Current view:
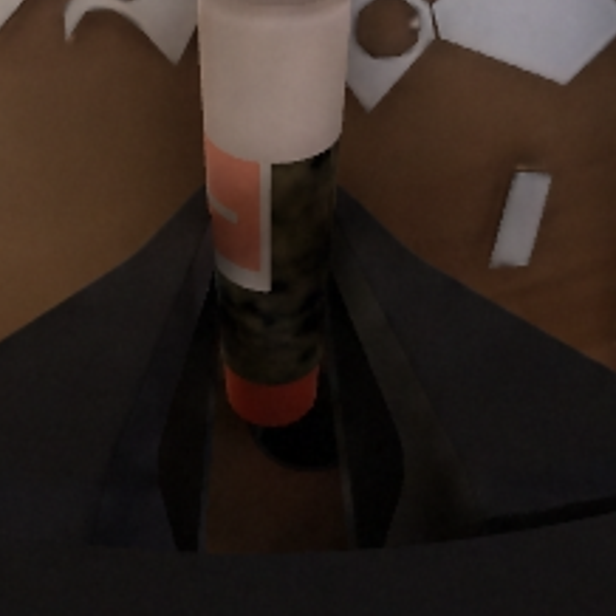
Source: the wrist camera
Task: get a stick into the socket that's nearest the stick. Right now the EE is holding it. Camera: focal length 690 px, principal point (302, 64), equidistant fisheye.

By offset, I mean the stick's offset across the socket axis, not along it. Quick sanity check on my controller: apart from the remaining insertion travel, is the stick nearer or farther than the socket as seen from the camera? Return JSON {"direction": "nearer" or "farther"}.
{"direction": "farther"}

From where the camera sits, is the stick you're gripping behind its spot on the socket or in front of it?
Behind

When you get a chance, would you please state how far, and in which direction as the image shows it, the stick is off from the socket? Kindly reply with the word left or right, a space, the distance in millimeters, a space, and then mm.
left 7 mm

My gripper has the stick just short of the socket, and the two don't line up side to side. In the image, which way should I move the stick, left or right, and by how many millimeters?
Right, 7 mm

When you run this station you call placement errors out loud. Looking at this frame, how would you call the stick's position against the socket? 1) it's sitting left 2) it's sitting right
1

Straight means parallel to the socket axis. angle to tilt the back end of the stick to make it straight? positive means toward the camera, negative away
+4°

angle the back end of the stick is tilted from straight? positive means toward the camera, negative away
-4°

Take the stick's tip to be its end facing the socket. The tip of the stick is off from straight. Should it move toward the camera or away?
away
